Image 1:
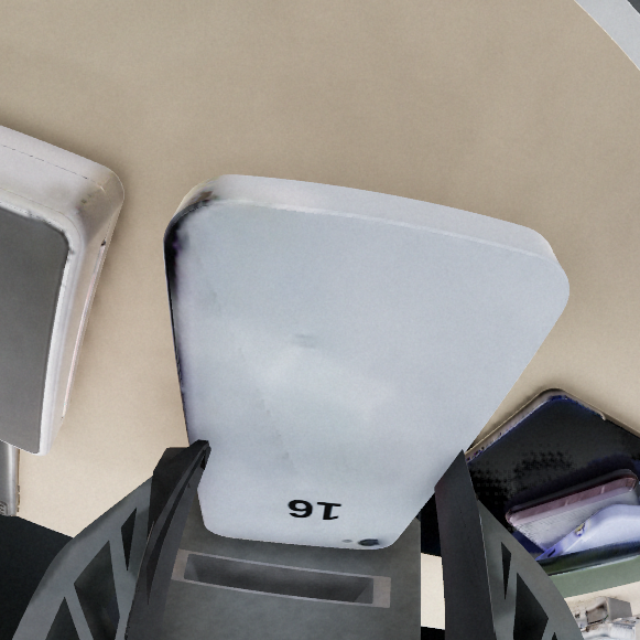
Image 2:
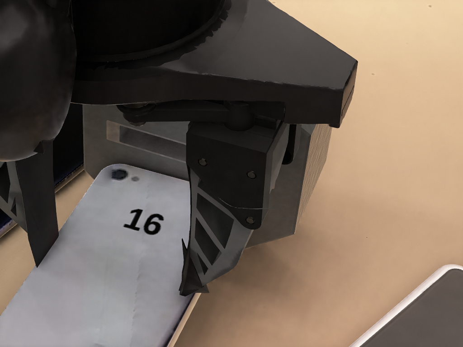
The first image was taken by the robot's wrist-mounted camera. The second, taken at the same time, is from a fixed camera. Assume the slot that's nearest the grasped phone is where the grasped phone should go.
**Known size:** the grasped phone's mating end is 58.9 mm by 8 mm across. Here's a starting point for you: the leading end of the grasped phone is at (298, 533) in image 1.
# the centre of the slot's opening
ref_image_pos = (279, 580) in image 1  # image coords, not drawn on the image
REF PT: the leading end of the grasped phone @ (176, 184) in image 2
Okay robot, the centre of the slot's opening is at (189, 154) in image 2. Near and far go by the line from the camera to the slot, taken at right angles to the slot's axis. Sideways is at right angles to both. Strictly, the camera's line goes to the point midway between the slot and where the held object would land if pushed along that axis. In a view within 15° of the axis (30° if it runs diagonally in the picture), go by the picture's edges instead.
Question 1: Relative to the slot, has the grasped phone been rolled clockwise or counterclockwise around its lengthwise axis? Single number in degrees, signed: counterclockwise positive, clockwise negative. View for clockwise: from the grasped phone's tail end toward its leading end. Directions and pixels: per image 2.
2.7

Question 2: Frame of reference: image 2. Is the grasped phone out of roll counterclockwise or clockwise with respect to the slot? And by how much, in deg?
2.7° counterclockwise

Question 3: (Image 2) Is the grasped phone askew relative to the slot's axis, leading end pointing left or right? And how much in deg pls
0.7° right

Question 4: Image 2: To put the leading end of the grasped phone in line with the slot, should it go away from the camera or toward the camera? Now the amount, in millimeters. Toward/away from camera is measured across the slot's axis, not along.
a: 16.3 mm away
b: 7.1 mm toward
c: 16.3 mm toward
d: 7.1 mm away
c

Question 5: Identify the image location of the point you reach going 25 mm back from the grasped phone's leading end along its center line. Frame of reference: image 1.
(307, 500)

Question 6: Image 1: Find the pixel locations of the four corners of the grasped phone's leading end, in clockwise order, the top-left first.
(220, 513), (375, 528), (375, 550), (217, 536)

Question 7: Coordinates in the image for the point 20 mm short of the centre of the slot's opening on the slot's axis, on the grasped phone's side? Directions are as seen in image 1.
(283, 561)

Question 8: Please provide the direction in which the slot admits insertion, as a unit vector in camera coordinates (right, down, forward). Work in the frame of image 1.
[-0.13, 0.57, 0.81]

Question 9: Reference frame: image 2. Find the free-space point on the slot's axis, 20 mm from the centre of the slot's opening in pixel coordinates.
(170, 187)

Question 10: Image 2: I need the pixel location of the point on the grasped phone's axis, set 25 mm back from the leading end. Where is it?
(151, 225)

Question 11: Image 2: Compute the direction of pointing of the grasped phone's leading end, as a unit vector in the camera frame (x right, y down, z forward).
[0.34, -0.62, 0.71]

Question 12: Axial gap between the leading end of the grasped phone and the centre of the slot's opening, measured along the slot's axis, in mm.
2.4 mm

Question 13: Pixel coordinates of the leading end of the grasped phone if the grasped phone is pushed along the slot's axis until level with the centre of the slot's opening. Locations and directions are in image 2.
(178, 180)

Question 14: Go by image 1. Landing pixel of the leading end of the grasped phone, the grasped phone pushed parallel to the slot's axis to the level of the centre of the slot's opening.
(297, 536)

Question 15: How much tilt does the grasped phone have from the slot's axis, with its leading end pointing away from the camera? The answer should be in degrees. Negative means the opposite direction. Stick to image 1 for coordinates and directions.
0.4

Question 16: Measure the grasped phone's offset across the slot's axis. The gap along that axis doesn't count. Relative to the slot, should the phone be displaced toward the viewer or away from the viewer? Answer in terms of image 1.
Toward the viewer

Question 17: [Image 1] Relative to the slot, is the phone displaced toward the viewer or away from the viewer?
Away from the viewer
